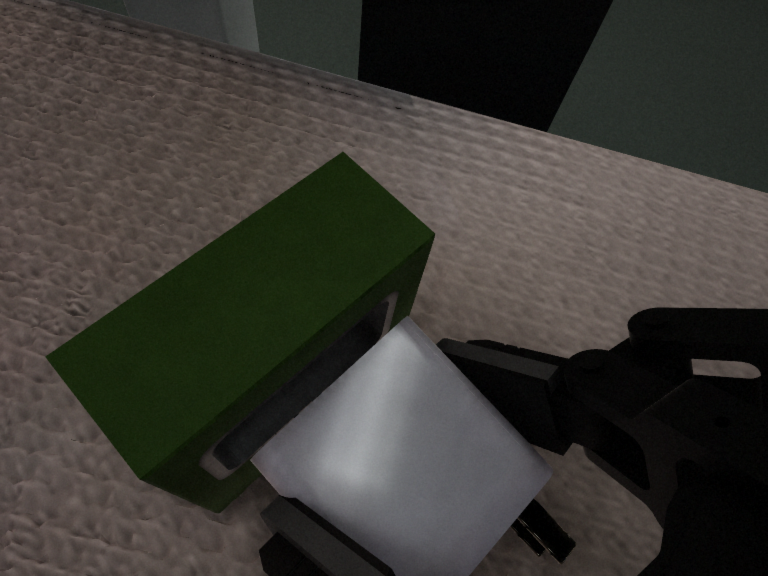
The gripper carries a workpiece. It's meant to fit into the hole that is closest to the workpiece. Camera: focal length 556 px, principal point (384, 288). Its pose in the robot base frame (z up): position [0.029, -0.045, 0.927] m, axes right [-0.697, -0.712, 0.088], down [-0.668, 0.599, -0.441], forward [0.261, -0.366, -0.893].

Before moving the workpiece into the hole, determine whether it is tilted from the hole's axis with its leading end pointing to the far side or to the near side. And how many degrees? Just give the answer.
8.4 degrees to the near side
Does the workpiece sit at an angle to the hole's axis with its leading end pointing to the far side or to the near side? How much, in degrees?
8.4 degrees to the near side
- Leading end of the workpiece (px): (330, 389)
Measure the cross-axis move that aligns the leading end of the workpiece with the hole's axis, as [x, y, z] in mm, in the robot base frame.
[0.0, 3.5, 0.3]
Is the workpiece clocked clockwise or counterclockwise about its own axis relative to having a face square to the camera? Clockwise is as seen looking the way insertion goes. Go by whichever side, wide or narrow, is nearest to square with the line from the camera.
Clockwise
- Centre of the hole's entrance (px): (308, 386)
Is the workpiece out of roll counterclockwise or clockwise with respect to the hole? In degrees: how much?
2.2 degrees counterclockwise
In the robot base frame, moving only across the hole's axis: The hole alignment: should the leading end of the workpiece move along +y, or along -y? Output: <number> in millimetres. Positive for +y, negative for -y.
3.5
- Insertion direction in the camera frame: [-0.70, -0.67, 0.26]
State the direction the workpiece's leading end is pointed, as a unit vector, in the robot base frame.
[0.99, 0.01, 0.15]
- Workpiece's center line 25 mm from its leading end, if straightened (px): (402, 465)
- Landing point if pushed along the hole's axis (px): (319, 377)
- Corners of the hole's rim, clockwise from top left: (208, 451), (390, 295), (380, 340), (231, 472)
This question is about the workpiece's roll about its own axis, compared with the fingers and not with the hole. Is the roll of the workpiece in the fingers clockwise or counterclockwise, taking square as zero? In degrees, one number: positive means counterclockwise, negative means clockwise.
11.3
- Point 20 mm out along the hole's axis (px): (364, 446)
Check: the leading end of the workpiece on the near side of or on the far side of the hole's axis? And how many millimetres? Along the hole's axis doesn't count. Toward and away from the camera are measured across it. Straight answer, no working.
0.9 mm to the far side
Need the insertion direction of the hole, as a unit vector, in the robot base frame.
[1.00, 0.00, 0.00]
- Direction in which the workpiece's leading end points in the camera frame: [-0.68, -0.72, 0.12]
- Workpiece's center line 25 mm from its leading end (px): (400, 465)
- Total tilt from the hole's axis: 8.5 degrees
